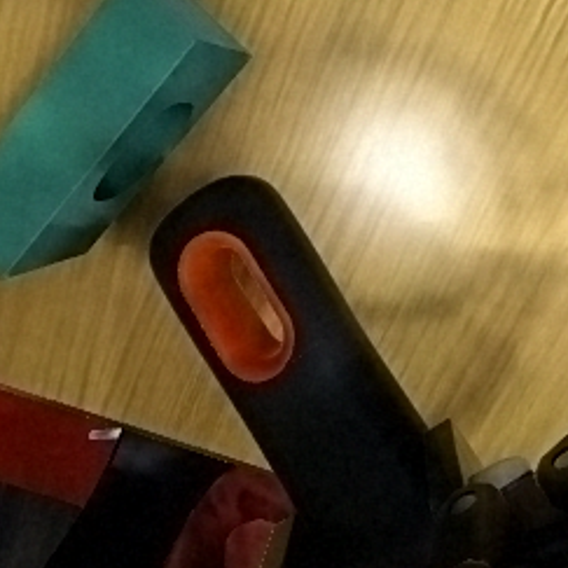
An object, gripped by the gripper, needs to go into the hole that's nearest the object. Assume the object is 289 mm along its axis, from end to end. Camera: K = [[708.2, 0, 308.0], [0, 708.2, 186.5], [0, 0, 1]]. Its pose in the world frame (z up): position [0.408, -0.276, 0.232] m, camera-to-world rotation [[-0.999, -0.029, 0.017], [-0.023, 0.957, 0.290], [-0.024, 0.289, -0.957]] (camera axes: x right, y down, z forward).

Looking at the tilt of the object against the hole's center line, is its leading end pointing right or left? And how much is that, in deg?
right, 11.3°

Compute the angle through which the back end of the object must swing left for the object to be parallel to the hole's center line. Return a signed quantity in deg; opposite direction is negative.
-11.3

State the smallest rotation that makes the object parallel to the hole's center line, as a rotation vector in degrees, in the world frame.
[0, -5, 10]

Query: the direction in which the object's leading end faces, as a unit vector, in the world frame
[0.58, -0.73, -0.36]

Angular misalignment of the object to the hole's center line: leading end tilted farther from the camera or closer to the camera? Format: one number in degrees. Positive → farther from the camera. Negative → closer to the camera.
-0.3

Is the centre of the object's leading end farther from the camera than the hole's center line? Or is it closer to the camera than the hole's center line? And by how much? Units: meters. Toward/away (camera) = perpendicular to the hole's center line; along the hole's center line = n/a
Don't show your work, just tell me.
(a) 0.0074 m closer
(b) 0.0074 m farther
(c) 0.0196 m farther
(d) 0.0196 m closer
d

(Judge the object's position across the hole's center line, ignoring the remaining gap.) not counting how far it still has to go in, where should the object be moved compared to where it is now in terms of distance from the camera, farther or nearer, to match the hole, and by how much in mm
farther, 19.6 mm

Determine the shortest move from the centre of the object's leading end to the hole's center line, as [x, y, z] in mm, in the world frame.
[0.9, 9.5, -17.1]

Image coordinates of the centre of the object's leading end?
[192, 197]

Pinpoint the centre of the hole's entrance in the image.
[143, 152]

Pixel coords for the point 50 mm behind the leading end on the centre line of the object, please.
[303, 368]

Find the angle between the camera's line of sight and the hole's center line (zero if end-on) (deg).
71.7°

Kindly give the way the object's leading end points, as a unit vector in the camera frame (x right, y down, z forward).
[-0.56, -0.82, 0.14]

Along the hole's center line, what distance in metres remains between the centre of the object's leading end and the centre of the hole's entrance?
0.0237 m

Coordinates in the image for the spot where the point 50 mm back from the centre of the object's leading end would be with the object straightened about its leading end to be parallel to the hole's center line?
[335, 341]

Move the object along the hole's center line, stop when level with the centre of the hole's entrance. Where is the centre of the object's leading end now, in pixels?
[128, 132]

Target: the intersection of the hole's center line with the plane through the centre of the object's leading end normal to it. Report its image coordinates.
[201, 211]
